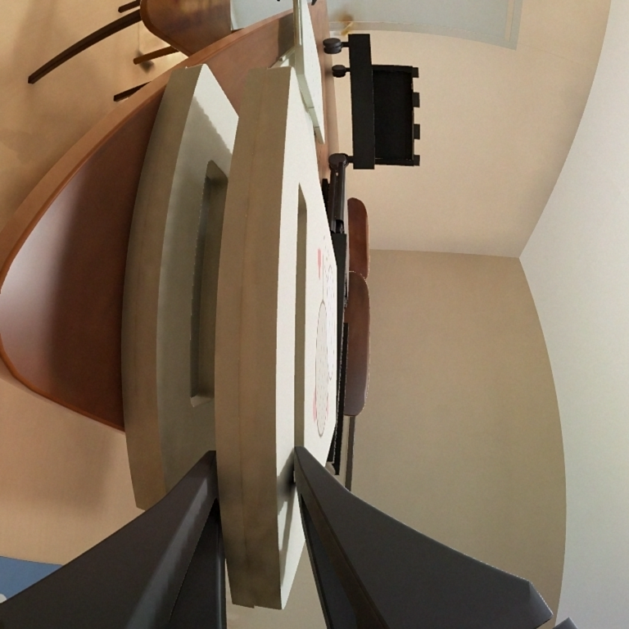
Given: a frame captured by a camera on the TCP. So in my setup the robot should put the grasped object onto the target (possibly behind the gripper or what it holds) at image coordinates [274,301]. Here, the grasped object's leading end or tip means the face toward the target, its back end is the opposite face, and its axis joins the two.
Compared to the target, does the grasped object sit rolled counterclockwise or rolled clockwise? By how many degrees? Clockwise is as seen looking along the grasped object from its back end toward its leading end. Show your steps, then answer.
Across its leading end, its midline runs from x=301, y=465 to x=304, y=218
Matched to the target, that would run from x=303, y=462 to x=303, y=214
So it's rolled about 4° clockwise
Final answer: 4° clockwise
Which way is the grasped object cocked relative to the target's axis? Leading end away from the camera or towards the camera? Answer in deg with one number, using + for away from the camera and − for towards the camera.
-1
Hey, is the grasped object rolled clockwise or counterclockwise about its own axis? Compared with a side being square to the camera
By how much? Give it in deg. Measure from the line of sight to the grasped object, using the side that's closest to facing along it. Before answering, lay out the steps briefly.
Across its leading end, its midline runs from x=301, y=465 to x=304, y=218
Square to the camera, that would run from x=302, y=463 to x=304, y=216
So it's rolled about 2° clockwise
Final answer: 2° clockwise
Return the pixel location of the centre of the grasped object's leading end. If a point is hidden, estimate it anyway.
x=302, y=340
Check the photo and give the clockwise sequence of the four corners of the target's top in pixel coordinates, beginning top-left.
x=205, y=58, x=308, y=237, x=303, y=387, x=171, y=522
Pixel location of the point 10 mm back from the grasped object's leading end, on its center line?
x=317, y=340
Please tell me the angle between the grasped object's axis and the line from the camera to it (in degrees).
81
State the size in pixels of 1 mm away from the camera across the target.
0.4
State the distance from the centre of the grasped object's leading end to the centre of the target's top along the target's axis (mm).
23.5
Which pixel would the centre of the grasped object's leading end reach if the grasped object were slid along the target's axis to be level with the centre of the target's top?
x=268, y=338
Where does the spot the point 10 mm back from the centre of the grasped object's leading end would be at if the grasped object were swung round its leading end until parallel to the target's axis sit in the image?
x=317, y=340
